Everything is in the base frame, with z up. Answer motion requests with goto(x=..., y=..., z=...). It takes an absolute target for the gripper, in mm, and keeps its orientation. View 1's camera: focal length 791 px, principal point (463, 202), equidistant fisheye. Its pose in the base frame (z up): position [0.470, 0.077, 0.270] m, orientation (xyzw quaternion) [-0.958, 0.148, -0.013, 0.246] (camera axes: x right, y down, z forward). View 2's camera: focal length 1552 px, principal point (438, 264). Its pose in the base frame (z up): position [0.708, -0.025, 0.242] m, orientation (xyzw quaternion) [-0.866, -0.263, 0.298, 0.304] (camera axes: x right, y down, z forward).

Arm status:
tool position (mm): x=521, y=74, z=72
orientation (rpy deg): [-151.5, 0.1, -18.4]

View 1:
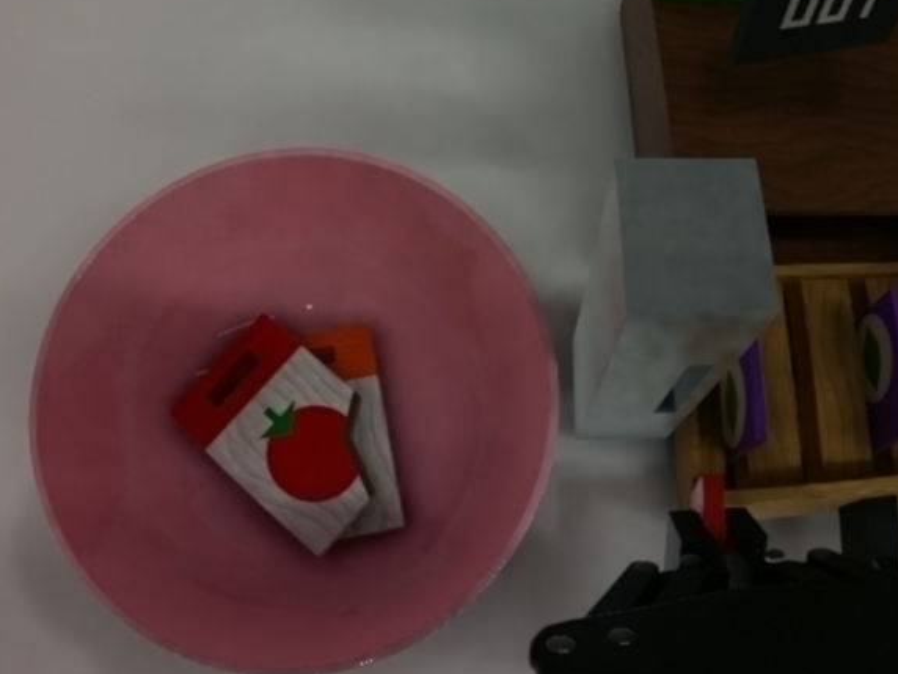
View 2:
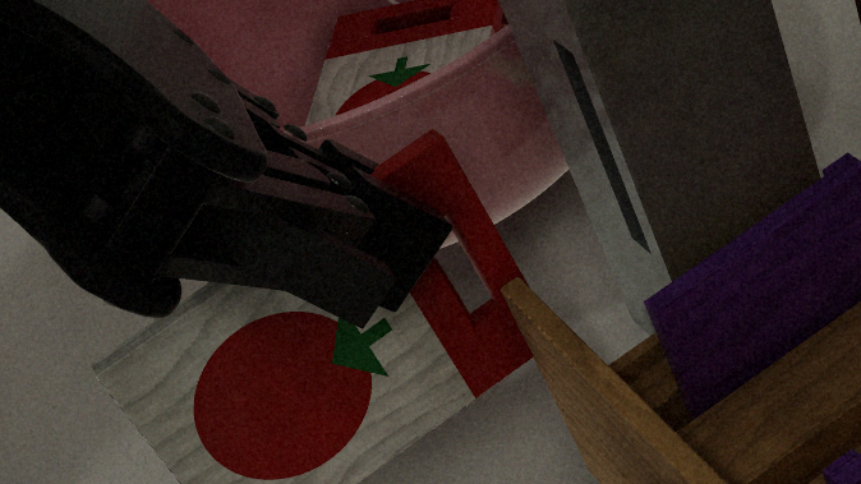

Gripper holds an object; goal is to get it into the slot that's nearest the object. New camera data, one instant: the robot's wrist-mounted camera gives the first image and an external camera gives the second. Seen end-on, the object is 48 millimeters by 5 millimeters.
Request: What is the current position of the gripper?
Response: x=521, y=74, z=72
